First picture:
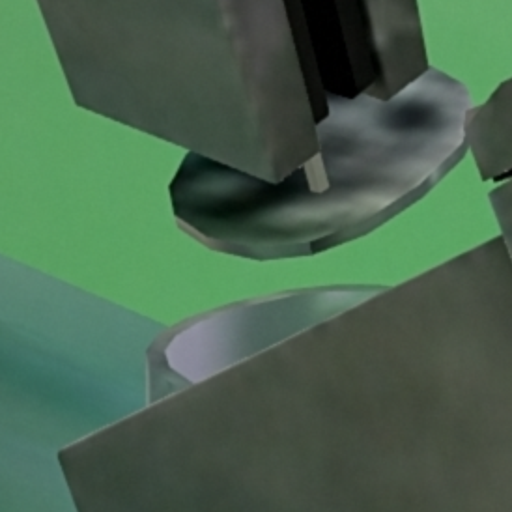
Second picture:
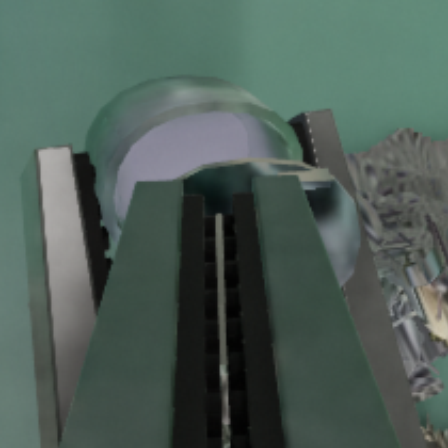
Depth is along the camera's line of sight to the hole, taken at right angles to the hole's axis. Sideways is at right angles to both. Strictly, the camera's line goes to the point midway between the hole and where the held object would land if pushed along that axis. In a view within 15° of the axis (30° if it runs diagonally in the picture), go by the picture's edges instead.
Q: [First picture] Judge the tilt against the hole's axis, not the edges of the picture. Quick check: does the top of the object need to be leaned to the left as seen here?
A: No.
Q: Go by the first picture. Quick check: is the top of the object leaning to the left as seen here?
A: Yes.
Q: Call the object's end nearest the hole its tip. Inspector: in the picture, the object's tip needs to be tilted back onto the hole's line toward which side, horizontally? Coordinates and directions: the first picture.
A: Left
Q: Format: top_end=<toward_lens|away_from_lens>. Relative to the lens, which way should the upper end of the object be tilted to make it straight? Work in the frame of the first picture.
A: top_end=away_from_lens
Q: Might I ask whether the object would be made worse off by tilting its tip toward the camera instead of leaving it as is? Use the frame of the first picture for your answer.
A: No
